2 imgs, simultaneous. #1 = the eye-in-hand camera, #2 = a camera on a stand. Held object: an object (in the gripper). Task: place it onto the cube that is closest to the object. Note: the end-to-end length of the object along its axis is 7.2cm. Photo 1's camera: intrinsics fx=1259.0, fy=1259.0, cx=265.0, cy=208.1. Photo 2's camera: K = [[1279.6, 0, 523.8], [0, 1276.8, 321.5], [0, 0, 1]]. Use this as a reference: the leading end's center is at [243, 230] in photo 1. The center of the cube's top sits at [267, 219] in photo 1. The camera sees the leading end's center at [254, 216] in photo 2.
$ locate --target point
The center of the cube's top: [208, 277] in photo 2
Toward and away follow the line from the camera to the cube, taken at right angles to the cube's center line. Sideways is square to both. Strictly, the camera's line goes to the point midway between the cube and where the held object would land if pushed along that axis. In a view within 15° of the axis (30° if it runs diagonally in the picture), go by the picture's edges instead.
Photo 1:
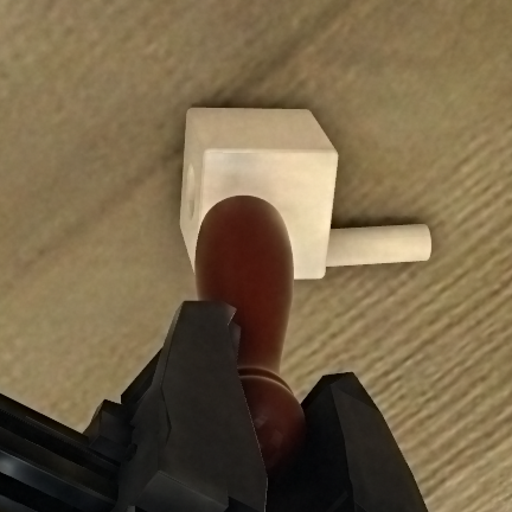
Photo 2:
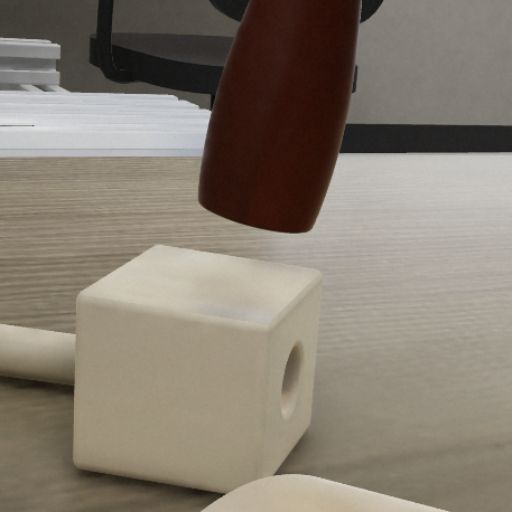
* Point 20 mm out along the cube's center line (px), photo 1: [286, 262]
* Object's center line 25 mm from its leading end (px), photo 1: [245, 298]
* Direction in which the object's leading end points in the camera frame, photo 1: [-0.03, -0.48, 0.87]
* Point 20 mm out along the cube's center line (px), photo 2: [215, 149]
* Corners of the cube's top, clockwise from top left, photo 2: [74, 288], [154, 242], [325, 268], [270, 319]
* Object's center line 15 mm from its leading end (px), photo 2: [279, 119]
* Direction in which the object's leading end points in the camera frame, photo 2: [-0.28, 0.93, 0.22]
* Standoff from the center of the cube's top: 11 mm
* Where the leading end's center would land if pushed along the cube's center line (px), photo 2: [249, 289]
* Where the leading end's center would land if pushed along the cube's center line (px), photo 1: [233, 207]
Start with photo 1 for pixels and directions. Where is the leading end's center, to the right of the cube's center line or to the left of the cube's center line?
Left
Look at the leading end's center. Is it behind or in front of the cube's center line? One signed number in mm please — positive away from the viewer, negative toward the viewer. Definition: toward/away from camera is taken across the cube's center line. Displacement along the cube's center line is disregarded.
-6
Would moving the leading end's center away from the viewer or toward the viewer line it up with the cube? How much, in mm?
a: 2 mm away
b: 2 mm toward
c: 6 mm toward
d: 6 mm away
d
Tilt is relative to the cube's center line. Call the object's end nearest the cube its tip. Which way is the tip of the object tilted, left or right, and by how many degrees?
Right, 10 degrees
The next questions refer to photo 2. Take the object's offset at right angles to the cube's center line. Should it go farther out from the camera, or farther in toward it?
Farther out from the camera, 5 mm.
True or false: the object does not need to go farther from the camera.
False
